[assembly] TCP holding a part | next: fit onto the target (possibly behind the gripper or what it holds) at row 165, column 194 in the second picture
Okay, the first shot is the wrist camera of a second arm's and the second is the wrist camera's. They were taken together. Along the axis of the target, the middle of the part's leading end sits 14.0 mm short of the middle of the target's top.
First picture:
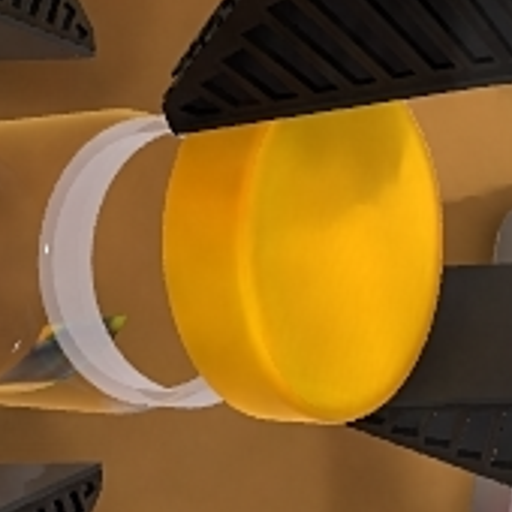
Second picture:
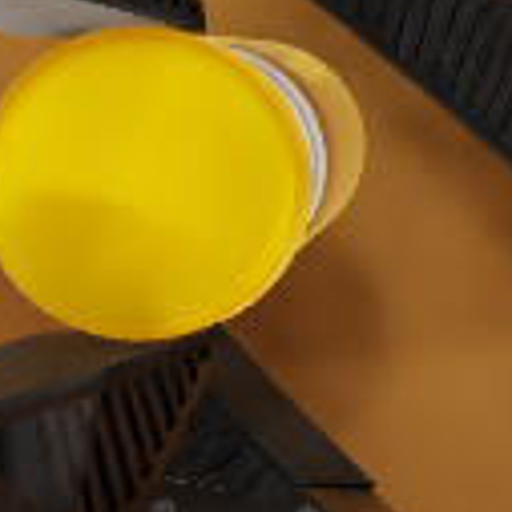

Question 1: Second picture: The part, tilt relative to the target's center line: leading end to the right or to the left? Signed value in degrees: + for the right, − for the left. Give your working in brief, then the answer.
Leading end at [162, 183]
10 mm back along its center line: [139, 183]
If it were straight, that would be at [145, 189]
The difference has a component of 5.4 px to the left
At about 7.32 px/mm, that's 5.4 / 7.32 = 0.7 mm
Its rear end leans asin(0.7 / 10) = 4° that way, so its leading end points to the right
Final answer: 4
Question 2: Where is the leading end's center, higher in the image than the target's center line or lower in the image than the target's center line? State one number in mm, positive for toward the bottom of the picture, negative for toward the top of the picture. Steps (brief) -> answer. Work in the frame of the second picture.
Leading end at [162, 183], target at [194, 165]
Gap along the axis ≈ 14.0 mm
Pushed straight on, it lands at [184, 175]
Its miss has a component of 10.1 px toward the bottom of the picture
Scale that way ≈ 6.22 px/mm
Offset = 10.1 / 6.22 = 1.6 mm
Final answer: 1.6
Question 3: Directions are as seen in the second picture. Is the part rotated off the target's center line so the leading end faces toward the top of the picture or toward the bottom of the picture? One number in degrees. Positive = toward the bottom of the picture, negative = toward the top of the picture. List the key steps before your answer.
Leading end at [162, 183]
10 mm back along its center line: [139, 183]
If it were straight, that would be at [145, 189]
The difference has a component of 5.7 px toward the top of the picture
At about 6.99 px/mm, that's 5.7 / 6.99 = 0.8 mm
Its rear end leans asin(0.8 / 10) = 5° that way, so its leading end points toward the bottom of the picture
Final answer: 5
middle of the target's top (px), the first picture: [200, 259]
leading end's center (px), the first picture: [279, 240]
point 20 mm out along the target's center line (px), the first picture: [314, 258]
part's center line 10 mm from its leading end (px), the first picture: [345, 240]
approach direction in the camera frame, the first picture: [-0.85, 0.03, 0.53]
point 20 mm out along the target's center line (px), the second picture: [163, 175]
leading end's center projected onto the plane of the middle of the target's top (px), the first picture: [201, 242]
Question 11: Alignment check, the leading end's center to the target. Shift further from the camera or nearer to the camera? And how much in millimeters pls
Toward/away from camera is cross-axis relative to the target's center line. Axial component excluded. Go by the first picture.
0.2 mm nearer
